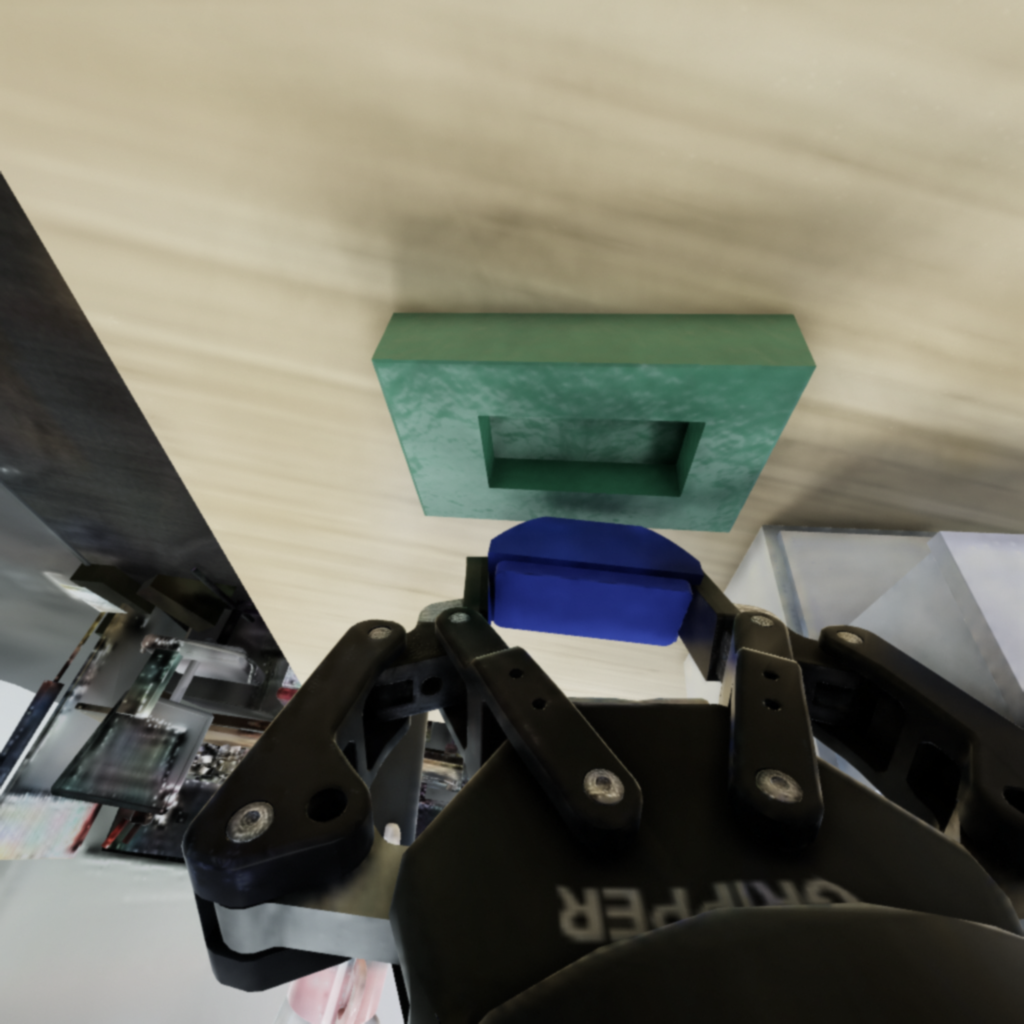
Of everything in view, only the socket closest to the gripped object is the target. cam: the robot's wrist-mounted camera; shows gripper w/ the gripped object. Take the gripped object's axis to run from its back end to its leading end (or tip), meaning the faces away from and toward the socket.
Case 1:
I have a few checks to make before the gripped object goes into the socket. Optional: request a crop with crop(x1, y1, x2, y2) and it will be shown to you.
crop(420, 260, 840, 680)
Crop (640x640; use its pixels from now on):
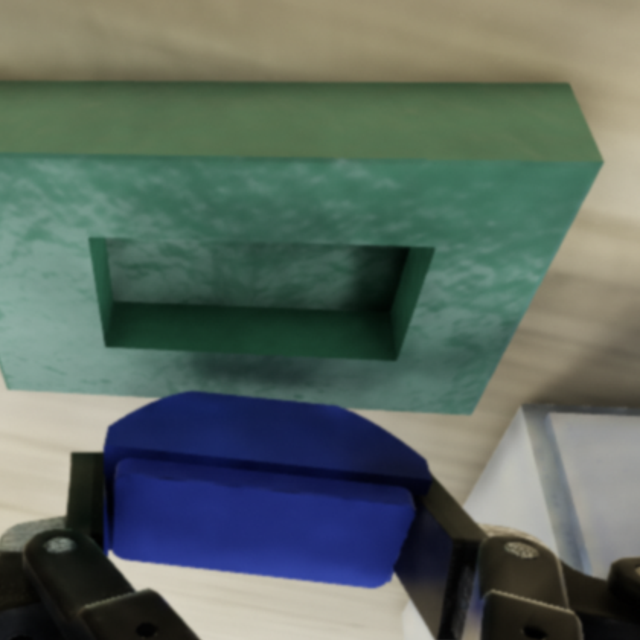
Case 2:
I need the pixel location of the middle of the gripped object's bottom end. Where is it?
[253, 452]
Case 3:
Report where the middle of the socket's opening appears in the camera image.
[251, 302]
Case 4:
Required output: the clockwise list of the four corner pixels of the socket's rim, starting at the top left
[87, 236], [436, 247], [396, 361], [104, 347]
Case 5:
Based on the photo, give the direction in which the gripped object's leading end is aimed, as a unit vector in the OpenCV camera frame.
[0.10, -0.62, 0.78]
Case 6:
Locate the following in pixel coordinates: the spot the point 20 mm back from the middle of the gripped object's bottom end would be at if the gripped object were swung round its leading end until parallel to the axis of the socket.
[251, 532]
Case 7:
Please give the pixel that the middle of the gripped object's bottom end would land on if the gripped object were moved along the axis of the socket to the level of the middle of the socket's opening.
[254, 399]
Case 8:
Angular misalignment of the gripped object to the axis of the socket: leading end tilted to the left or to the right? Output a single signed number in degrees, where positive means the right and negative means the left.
-2
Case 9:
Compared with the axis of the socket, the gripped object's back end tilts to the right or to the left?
Right
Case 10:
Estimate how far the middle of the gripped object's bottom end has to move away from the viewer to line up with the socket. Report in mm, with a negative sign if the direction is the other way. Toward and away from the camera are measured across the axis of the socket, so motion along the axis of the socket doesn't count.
-34
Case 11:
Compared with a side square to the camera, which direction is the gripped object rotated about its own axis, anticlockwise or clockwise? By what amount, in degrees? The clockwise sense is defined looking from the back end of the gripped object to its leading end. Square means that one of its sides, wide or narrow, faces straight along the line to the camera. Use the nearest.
Clockwise, 9°
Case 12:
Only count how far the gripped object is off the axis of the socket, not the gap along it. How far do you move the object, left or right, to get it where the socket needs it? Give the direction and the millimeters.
1 mm left
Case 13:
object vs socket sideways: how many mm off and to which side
1 mm, right
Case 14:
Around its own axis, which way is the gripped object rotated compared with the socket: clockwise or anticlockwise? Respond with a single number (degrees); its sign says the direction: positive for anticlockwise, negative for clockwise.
-5
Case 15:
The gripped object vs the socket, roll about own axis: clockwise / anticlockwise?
Clockwise
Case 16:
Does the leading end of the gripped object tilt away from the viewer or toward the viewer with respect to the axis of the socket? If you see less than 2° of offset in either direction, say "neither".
Away
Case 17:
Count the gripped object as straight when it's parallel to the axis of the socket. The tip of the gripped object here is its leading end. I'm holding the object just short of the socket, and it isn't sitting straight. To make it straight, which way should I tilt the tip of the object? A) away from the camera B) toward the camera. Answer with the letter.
B
